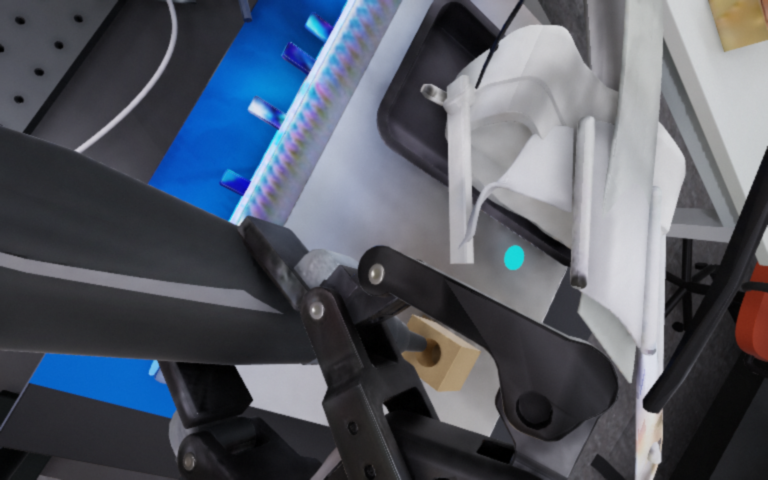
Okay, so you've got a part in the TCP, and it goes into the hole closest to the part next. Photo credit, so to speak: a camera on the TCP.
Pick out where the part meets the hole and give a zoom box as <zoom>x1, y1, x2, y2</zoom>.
<zoom>380, 290, 480, 390</zoom>
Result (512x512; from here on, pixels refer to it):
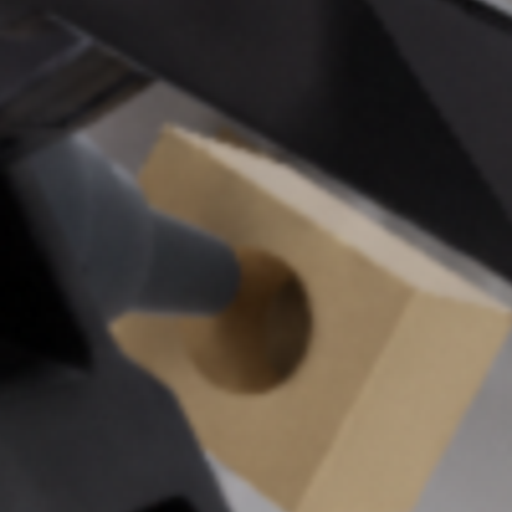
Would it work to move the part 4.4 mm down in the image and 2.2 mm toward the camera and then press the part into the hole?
No. Swing the part's rear end 4° toward the camera, pivoting on its leading end. Then make that move, and push it straight in.
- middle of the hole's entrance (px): [245, 320]
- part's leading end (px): [205, 275]
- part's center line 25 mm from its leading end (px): [99, 249]
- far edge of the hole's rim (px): [181, 307]
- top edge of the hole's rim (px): [255, 247]
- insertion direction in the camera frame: [0.50, 0.32, 0.81]
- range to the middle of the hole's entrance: 24.9 cm
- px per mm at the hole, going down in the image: 8.2
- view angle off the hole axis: 24°
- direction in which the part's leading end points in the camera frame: [0.56, 0.34, 0.76]
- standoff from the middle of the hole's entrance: 9.1 mm
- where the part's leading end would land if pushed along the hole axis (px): [234, 281]
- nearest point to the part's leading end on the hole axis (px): [215, 315]
